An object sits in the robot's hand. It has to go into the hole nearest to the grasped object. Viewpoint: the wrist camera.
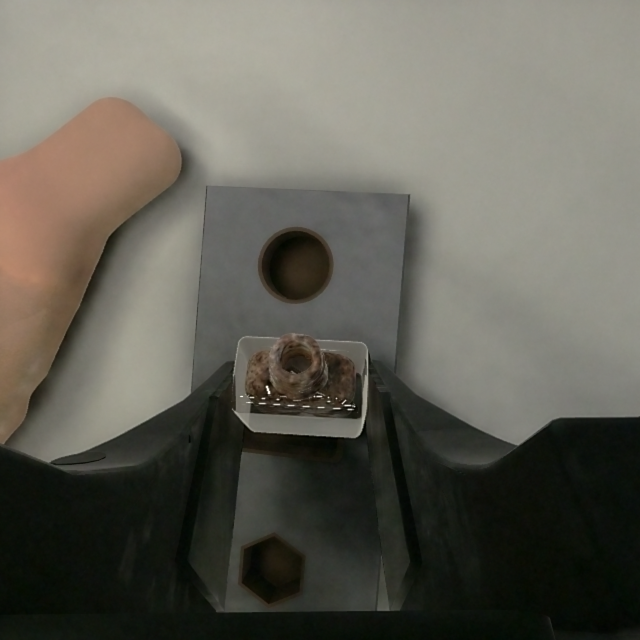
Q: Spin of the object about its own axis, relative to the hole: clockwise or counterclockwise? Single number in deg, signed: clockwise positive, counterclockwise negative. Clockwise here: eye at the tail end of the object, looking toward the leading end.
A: -3
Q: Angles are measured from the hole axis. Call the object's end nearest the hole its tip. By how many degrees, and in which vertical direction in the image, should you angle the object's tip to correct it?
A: 23° up
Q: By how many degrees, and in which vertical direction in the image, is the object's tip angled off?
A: 23° down
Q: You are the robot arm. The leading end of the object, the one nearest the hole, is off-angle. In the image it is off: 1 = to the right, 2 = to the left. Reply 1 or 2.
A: 2
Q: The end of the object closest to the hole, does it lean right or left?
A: It leans left.
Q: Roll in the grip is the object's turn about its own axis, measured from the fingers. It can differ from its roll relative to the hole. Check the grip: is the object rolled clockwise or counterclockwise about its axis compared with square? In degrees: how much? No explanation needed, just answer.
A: 5° clockwise
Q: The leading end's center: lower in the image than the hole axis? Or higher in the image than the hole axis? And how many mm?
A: 6.6 mm higher
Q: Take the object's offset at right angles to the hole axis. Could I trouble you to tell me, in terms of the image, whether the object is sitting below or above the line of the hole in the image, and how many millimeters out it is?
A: Above, 6.6 mm
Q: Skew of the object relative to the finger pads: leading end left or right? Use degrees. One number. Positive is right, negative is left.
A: +1
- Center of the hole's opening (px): (283, 418)
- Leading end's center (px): (306, 403)
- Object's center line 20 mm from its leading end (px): (302, 386)
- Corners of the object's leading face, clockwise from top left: (255, 369), (363, 374), (361, 439), (248, 432)
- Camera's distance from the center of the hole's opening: 16.6 cm
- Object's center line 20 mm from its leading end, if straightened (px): (294, 415)
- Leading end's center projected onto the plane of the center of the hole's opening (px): (311, 398)
